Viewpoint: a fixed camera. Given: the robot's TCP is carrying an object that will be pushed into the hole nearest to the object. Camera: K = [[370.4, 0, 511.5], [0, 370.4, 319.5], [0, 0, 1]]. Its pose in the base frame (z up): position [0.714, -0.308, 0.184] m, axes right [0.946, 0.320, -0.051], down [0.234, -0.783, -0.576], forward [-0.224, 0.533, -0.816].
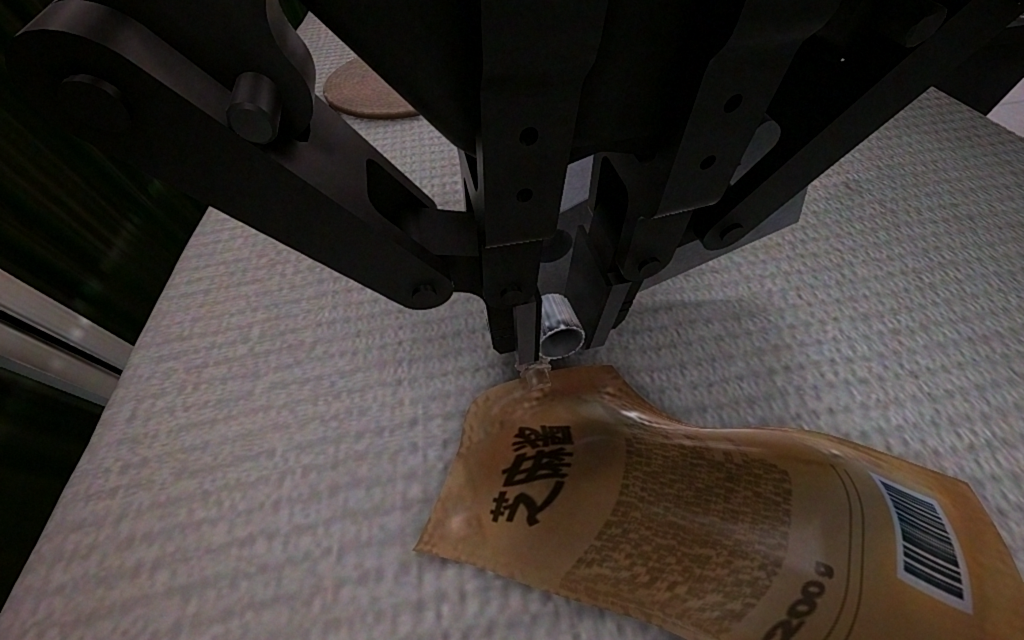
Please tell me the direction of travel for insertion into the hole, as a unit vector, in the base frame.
[-0.51, 0.86, 0.00]
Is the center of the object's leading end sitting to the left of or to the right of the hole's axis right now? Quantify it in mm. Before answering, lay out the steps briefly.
Leading end at (546, 308), hole at (551, 246)
Gap along the axis ≈ 26.9 mm
Pushed straight in, it lands at (528, 254)
Its miss has a component of 24.1 px to the left
Scale that way ≈ 2.63 px/mm
Offset = 24.1 / 2.63 = 9.2 mm
So: 9.2 mm left
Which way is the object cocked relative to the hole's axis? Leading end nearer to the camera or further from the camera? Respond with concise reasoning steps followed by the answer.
If it were straight, the object would be seen about 55° from end-on
It's seen about 49° from end-on
Its rear end leans 55 - 49 = 6° nearer to the camera, so its leading end points further from the camera
So: further
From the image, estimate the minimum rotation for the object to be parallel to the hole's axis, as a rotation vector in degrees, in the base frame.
[5, 3, -1]
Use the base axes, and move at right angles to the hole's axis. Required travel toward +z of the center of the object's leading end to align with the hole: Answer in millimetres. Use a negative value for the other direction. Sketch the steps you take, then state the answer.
Move to the right ≈ 9.2 mm, along [0.83, 0.49, 0.26]
Move further from the camera ≈ 0.7 mm, along [0.22, 0.13, -0.97]
z: 9.2 × 0.26 + 0.7 × -0.97 = 1.7 mm
So: +1.7
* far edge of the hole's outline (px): (555, 260)
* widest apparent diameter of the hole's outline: 45 px
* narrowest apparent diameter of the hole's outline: 31 px
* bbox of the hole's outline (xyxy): [529, 229, 572, 263]
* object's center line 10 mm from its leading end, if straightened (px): (554, 332)
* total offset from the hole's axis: 9.2 mm
